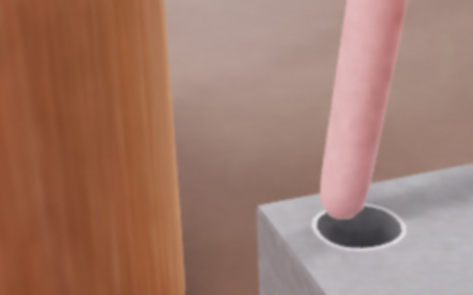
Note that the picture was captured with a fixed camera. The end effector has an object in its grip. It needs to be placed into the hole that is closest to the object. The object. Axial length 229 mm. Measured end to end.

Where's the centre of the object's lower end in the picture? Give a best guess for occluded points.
(339, 215)
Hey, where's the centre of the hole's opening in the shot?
(358, 226)
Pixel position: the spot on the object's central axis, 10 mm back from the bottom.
(355, 121)
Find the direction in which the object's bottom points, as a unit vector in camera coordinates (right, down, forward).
[0.02, 0.86, 0.51]
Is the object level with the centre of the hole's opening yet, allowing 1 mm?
yes
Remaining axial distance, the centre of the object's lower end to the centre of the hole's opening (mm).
0.9 mm
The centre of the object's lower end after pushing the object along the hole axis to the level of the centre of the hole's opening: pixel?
(339, 224)
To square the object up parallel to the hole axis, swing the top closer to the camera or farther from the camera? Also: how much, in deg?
2 degrees farther
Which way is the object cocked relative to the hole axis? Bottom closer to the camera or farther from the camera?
farther
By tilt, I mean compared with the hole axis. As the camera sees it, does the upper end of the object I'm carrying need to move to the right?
No
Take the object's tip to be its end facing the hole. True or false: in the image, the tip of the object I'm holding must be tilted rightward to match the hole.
True
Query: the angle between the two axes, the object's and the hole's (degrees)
8
